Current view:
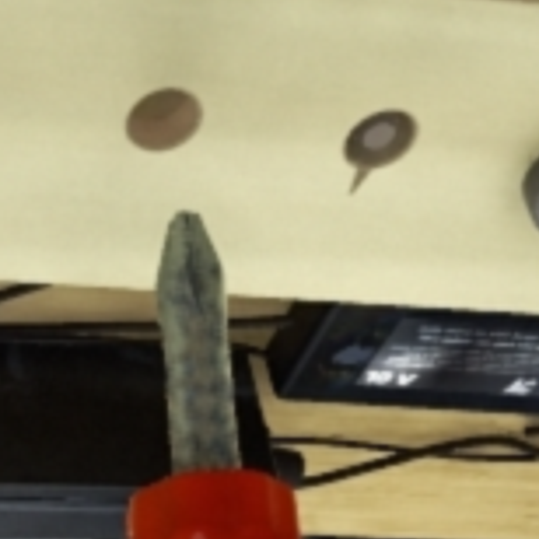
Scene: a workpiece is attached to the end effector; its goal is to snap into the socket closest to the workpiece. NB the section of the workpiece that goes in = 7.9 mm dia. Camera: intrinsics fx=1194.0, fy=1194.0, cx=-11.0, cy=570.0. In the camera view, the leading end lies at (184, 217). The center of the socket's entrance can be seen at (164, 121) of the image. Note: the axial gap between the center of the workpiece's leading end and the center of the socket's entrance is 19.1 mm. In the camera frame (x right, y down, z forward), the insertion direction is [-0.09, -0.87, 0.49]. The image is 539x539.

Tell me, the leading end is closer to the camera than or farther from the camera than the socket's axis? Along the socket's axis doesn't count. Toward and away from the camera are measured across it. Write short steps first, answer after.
Leading end at (184, 217), socket at (164, 121)
Gap along the axis ≈ 19.1 mm
Pushed straight in, it lands at (166, 138)
Its miss has a component of 16.6 px farther from the camera
Scale that way ≈ 4.54 px/mm
Offset = 16.6 / 4.54 = 3.7 mm
Answer: farther
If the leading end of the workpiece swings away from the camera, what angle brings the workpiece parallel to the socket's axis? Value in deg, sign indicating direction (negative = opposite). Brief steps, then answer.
If it were straight, the workpiece would be seen about 46° from end-on
It's seen about 53° from end-on
Its back end leans 53 - 46 = 7° farther from the camera, so its leading end points closer to the camera
Answer: +7
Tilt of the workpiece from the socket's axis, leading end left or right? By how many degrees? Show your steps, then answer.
Leading end at (184, 217)
50 mm back along its center line: (208, 492)
If it were straight, that would be at (243, 466)
The difference has a component of 40.3 px left
At about 6.94 px/mm, that's 40.3 / 6.94 = 5.8 mm
Its back end leans asin(5.8 / 50) = 7° that way, so its leading end points right
Answer: 7 deg right
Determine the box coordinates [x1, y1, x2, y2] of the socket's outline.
[128, 91, 199, 149]
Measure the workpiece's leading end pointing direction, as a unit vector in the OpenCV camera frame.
[-0.01, -0.93, 0.37]
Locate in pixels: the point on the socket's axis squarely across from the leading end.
(182, 201)
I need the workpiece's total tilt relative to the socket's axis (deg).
9
